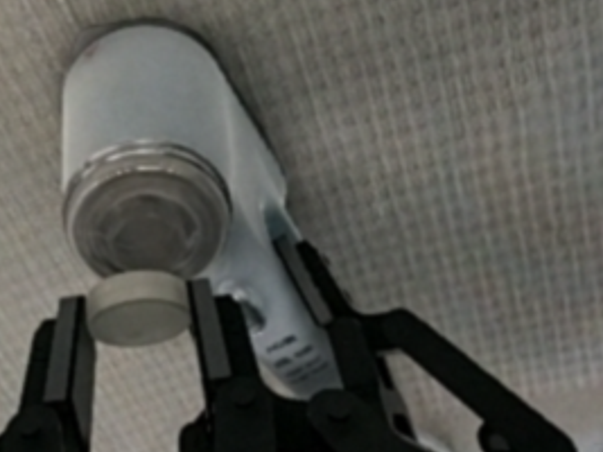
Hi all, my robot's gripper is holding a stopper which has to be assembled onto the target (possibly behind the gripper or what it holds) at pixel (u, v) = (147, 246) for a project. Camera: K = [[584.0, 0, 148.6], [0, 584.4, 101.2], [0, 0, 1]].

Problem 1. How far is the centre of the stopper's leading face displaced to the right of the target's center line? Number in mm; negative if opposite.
-2.6

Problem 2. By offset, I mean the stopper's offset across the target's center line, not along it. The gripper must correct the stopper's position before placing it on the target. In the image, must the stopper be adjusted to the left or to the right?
To the right

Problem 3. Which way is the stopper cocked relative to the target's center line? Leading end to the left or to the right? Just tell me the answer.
Left

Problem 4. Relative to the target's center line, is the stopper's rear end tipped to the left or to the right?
Right

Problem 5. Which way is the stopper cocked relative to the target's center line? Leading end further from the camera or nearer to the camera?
Nearer

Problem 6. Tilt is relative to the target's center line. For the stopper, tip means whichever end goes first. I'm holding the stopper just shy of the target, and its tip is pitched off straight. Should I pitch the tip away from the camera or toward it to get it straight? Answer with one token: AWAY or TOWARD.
AWAY

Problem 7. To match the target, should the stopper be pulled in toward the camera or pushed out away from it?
Pulled in

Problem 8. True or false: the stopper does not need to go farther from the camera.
True
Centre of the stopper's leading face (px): (137, 297)
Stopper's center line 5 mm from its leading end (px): (139, 314)
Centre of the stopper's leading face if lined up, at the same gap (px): (147, 274)
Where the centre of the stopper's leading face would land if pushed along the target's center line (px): (138, 268)
